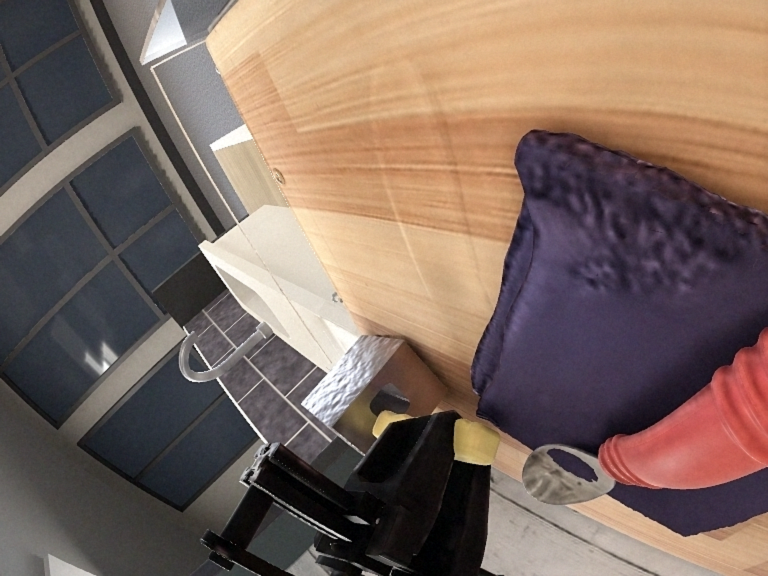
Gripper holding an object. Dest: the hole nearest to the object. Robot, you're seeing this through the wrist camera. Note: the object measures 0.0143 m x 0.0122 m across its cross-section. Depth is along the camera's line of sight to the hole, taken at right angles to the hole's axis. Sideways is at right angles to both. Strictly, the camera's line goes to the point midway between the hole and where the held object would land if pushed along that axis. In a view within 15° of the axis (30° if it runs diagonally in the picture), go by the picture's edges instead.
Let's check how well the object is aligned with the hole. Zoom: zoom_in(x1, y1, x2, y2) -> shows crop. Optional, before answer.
zoom_in(340, 330, 510, 500)
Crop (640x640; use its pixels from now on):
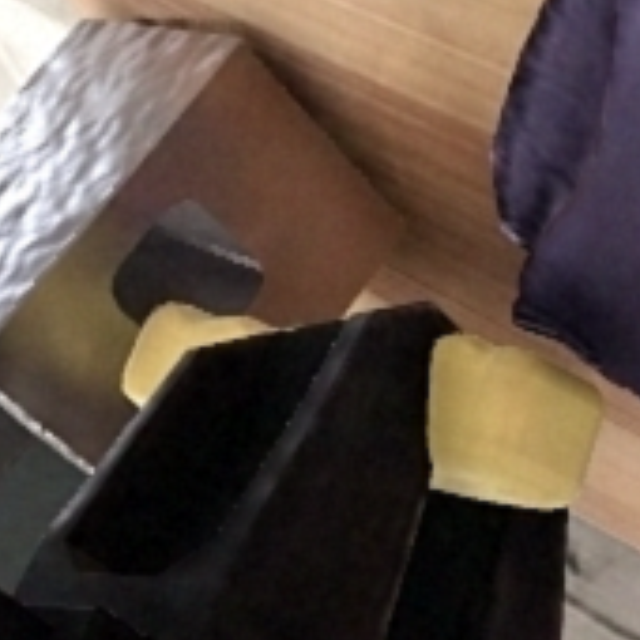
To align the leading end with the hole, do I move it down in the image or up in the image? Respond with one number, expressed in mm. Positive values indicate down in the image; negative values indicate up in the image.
-8.8
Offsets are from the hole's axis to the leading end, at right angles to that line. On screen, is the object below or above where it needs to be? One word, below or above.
below
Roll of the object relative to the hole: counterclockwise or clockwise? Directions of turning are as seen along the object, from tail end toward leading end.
Counterclockwise
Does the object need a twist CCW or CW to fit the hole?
It needs a 15° twist CW.
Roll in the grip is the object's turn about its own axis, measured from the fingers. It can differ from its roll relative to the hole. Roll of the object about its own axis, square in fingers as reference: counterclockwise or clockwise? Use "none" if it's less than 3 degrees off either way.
Counterclockwise
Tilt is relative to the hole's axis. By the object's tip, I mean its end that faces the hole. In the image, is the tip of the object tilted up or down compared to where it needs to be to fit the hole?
down
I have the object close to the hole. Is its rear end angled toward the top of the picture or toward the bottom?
Top
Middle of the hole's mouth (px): (189, 284)
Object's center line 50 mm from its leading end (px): (517, 425)
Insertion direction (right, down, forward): [-0.49, 0.06, 0.87]
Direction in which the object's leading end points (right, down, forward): [-0.54, 0.20, 0.82]
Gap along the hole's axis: 3.3 mm
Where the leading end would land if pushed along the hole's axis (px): (161, 357)
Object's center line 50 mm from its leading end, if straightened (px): (489, 520)
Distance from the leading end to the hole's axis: 8.9 mm
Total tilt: 9 degrees
